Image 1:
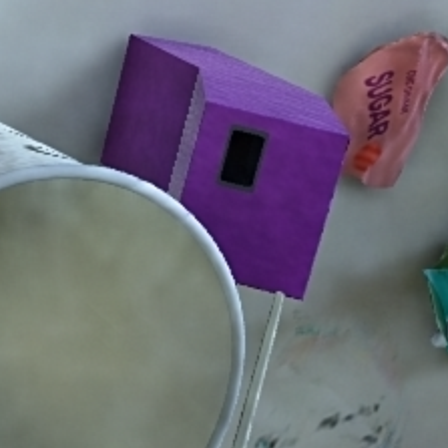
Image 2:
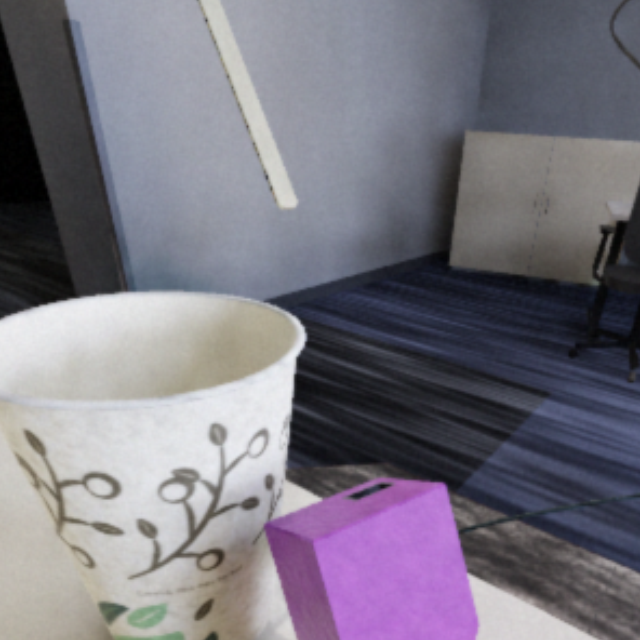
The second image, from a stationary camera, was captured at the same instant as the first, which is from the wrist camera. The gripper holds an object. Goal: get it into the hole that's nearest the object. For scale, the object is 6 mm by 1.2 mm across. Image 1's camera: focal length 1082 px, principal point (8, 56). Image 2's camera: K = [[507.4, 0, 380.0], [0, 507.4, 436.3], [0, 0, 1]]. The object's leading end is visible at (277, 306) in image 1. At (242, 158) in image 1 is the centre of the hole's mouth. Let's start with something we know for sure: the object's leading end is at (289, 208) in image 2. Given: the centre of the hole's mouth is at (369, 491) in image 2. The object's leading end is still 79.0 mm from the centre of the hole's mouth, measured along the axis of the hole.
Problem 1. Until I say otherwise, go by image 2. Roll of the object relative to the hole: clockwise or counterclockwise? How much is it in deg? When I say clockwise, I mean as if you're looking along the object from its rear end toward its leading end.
counterclockwise, 4 degrees
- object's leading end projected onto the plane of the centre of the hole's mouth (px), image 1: (239, 165)
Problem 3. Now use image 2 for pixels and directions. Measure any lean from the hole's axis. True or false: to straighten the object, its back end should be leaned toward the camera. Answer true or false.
true
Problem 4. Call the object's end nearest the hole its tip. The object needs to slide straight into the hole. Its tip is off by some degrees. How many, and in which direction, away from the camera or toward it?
10 degrees, toward the camera.
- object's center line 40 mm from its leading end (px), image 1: (244, 429)
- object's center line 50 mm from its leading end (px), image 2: (222, 34)
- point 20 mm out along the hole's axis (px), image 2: (351, 423)
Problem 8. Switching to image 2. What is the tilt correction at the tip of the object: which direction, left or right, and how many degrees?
Left, 6°
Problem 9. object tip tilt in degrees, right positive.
6
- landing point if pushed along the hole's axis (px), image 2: (364, 492)
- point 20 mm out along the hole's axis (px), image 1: (249, 184)
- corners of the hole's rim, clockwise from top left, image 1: (233, 129), (265, 137), (251, 187), (219, 179)
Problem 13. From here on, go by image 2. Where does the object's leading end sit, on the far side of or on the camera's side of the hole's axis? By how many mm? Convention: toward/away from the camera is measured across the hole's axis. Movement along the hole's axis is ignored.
camera's side, 0.5 mm
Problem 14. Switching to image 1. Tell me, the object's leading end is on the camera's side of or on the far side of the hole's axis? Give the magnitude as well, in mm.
far side, 1.2 mm
